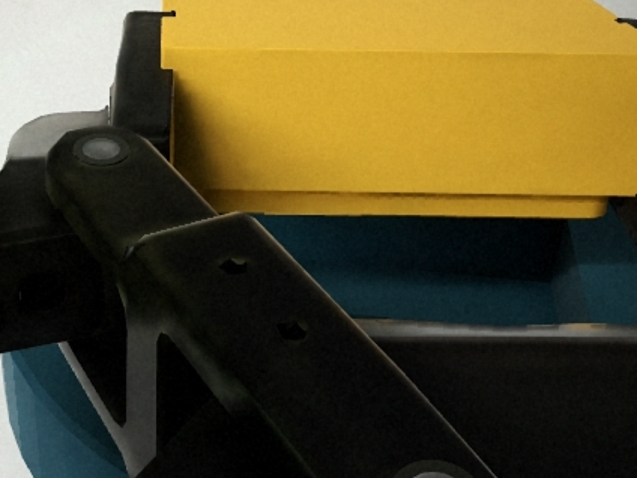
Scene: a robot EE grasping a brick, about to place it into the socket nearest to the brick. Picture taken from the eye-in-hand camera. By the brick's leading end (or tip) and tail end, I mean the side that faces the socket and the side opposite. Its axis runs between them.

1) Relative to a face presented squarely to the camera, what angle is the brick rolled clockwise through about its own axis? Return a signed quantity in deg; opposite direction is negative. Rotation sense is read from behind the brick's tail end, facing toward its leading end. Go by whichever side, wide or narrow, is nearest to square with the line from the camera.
-12
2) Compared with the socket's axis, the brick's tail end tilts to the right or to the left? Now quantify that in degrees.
1° left
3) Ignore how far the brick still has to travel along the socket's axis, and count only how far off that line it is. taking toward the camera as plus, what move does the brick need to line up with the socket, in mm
-10 mm
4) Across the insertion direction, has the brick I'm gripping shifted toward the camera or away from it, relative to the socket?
It has shifted toward the camera.
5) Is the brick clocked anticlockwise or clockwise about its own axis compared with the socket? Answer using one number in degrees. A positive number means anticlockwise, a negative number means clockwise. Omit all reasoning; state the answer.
9
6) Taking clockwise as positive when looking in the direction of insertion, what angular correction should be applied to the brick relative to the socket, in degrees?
9°
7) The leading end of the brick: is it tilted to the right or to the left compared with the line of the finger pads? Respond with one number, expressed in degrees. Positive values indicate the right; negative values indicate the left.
0
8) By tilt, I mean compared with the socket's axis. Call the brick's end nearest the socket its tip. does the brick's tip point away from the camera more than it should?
no
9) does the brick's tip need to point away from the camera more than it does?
yes
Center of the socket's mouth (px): x=372, y=253
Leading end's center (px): x=379, y=180
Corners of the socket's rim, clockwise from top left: x=190, y=183, x=566, y=216, x=595, y=339, x=159, y=293
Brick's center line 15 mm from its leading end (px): x=388, y=81
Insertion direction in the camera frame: [0.01, 0.84, 0.54]
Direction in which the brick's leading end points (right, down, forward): [-0.01, 0.92, 0.39]
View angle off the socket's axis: 55°
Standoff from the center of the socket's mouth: 20 mm
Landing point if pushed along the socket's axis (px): x=365, y=291
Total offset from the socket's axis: 10 mm
